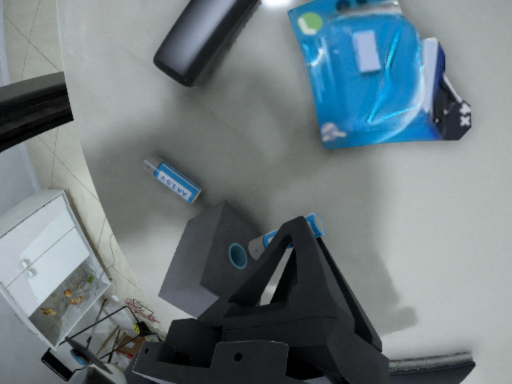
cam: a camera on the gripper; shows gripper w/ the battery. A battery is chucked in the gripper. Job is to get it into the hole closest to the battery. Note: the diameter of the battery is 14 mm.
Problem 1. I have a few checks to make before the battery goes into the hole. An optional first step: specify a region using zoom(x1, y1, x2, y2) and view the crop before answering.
zoom(190, 200, 290, 300)
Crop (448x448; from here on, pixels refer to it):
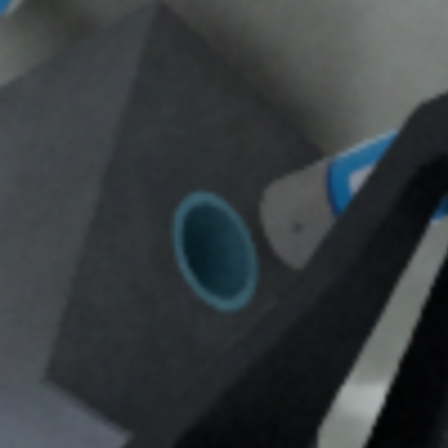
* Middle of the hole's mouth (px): (216, 250)
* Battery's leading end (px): (284, 228)
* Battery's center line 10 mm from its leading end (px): (337, 207)
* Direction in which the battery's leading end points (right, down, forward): [-0.76, 0.42, 0.49]
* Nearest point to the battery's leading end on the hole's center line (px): (248, 238)
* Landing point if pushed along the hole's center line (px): (253, 240)
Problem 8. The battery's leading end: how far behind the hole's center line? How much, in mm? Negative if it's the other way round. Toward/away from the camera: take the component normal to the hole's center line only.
9.4
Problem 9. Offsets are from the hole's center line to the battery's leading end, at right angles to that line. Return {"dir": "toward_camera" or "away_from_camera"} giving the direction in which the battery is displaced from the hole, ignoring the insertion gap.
{"dir": "away_from_camera"}
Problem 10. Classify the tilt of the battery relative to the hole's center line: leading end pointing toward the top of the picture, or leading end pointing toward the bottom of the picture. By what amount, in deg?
Down, 0.5°
